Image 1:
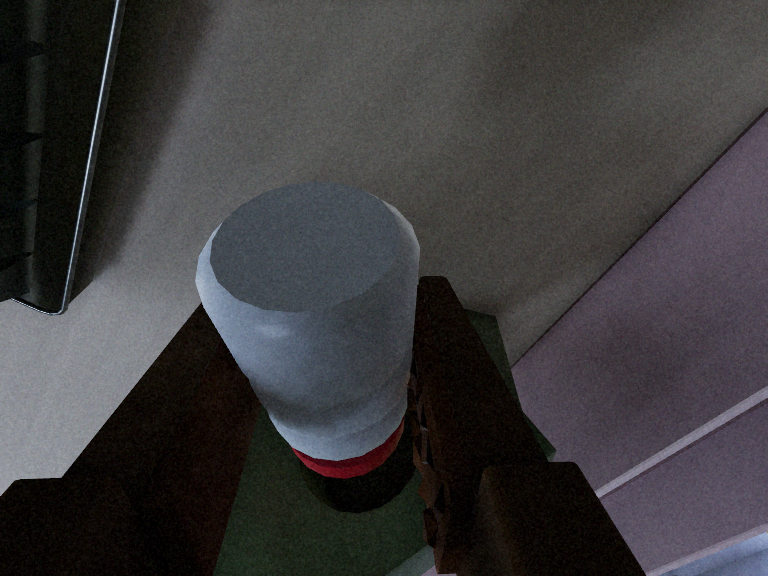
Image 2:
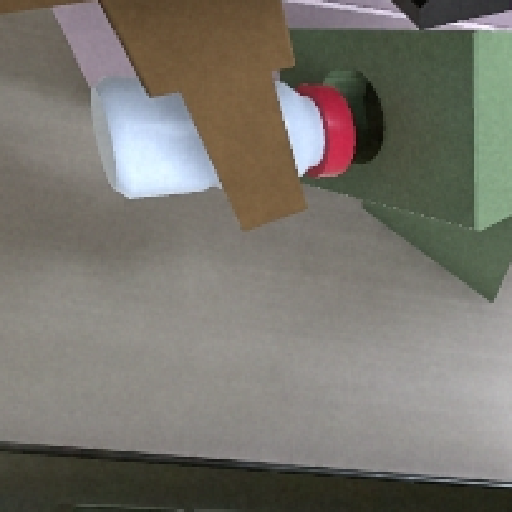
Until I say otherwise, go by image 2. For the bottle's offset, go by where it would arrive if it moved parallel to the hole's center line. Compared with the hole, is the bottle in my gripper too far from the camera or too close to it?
It's too far from the camera.
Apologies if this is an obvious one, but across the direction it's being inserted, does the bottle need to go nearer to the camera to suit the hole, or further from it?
nearer
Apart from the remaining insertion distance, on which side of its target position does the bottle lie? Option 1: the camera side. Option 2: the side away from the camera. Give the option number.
2
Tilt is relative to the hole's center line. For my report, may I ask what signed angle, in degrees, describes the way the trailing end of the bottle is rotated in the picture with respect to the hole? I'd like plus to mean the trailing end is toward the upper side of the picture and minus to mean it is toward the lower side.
+6°
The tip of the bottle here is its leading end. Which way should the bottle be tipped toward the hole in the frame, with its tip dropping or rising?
rising
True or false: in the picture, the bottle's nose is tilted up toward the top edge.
False
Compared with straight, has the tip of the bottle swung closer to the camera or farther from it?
closer
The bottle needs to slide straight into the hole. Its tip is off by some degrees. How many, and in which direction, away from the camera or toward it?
10 degrees, toward the camera.
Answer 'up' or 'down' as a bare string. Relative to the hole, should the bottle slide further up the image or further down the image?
up
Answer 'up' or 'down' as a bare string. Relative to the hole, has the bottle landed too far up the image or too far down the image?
down
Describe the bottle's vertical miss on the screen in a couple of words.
Too far down
